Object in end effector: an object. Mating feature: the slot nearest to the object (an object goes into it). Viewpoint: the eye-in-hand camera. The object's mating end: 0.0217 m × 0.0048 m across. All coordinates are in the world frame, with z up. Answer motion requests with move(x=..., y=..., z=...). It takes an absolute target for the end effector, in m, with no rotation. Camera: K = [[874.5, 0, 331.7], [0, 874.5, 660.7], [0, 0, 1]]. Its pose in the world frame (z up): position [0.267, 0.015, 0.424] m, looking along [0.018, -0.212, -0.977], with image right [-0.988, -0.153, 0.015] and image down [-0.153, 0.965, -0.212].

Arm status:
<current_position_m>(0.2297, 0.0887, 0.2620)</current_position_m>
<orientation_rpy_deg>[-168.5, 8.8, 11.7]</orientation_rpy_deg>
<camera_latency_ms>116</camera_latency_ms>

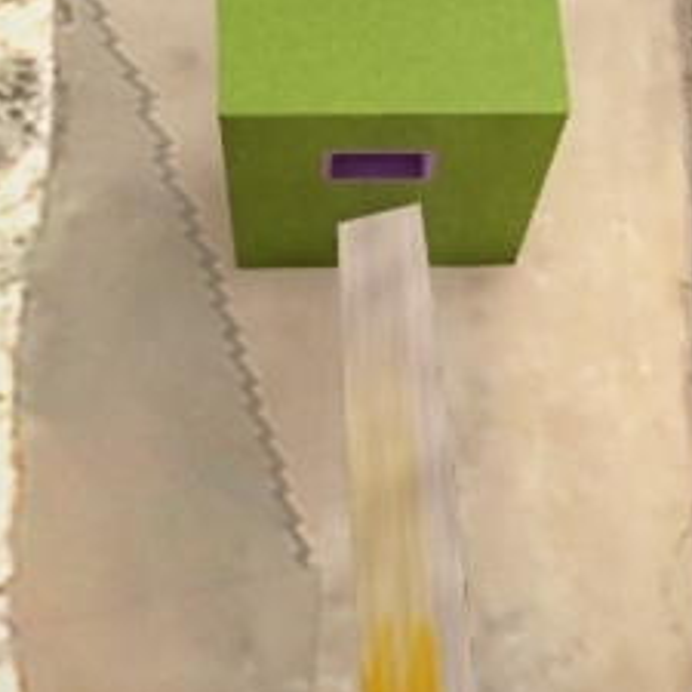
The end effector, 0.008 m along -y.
move(x=0.2297, y=0.0807, z=0.2620)

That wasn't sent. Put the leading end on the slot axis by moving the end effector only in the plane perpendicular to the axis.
move(x=0.2283, y=0.0884, z=0.2539)
